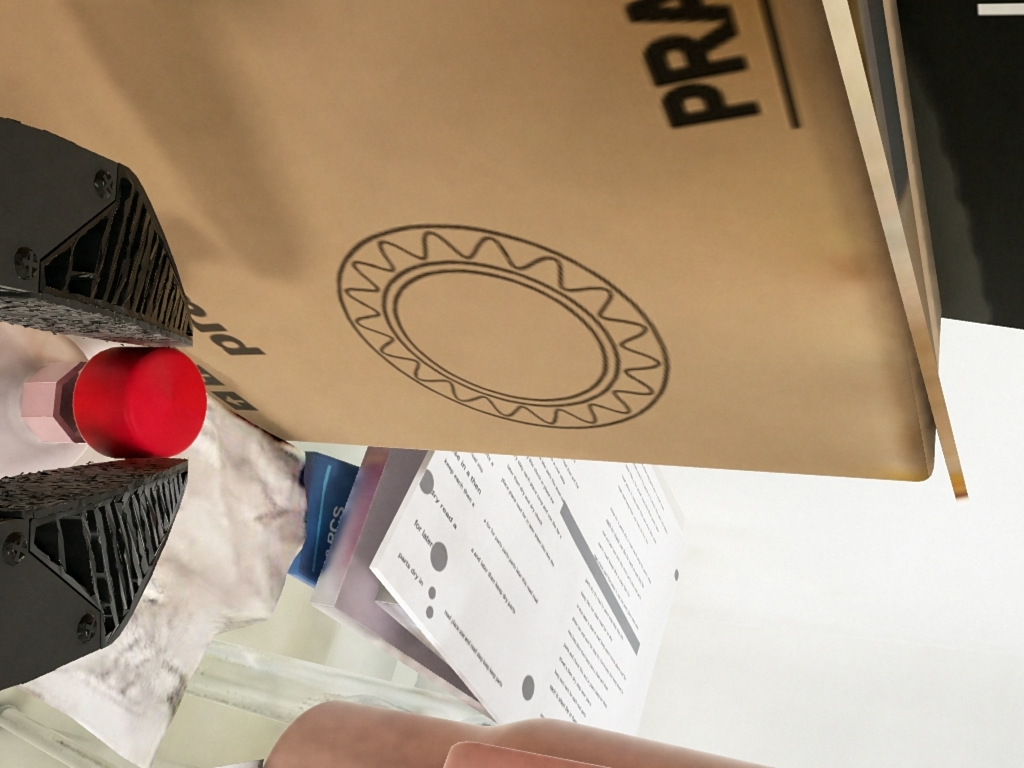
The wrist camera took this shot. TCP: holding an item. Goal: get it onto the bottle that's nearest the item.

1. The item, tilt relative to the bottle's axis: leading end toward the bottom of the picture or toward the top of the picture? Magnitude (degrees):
down, 0.5 deg
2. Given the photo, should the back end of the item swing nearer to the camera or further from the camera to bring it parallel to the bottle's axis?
nearer
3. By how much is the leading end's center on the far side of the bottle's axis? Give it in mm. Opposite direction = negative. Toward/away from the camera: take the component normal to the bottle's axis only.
+0.3
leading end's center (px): (115, 402)
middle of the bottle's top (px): (93, 402)
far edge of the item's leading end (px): (157, 403)
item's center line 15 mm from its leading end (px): (170, 402)
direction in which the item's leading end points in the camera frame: [-0.93, 0.01, 0.37]
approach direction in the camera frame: [-0.86, 0.01, 0.51]
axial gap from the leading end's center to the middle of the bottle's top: 7.3 mm
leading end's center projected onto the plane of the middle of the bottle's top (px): (94, 402)
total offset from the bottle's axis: 0.3 mm
